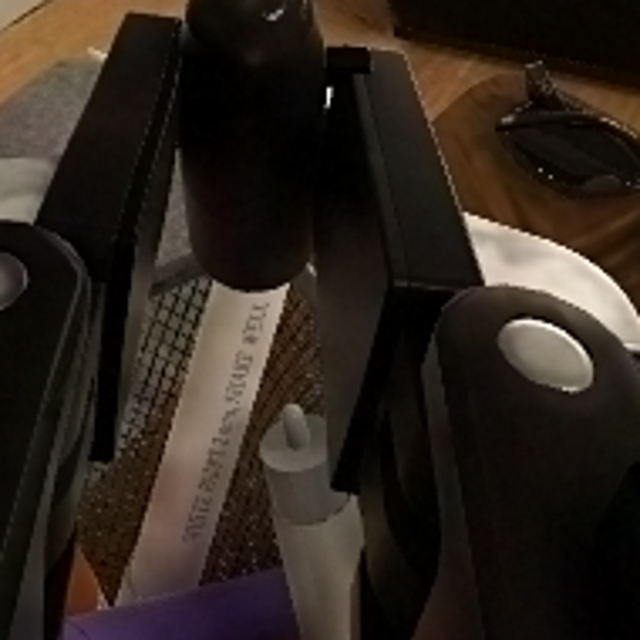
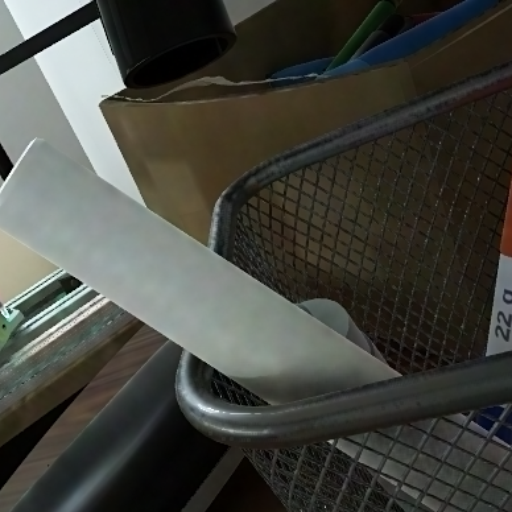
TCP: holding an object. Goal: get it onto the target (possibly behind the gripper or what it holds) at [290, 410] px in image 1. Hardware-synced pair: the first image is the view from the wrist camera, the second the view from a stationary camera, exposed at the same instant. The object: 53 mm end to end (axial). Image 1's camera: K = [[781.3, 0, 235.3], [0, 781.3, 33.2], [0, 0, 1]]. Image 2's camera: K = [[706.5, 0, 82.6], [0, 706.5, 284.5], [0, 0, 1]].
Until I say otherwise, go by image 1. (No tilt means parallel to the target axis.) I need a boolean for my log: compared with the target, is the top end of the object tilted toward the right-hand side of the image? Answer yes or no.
yes
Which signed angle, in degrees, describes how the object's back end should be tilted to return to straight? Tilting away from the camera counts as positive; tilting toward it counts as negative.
+24°
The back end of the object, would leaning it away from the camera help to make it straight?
Yes
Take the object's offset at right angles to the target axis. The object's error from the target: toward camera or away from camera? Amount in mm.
Toward camera, 2.6 mm.
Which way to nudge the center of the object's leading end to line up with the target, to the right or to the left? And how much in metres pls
0.0022 m left
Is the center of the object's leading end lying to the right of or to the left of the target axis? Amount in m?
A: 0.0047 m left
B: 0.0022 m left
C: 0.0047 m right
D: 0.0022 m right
D
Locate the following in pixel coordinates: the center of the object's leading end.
[252, 229]
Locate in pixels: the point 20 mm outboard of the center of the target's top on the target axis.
[268, 335]
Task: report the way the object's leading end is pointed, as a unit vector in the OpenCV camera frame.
[0.02, 0.61, 0.79]
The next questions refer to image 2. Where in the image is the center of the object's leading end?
[180, 62]
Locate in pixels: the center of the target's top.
[293, 306]
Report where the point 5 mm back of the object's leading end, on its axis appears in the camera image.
[169, 33]
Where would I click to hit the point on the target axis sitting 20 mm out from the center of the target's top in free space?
[250, 207]
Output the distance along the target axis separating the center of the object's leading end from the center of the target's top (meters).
0.0455
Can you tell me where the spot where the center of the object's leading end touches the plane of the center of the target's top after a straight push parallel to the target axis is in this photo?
[284, 300]
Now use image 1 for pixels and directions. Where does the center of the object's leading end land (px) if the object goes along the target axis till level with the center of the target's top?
[306, 419]
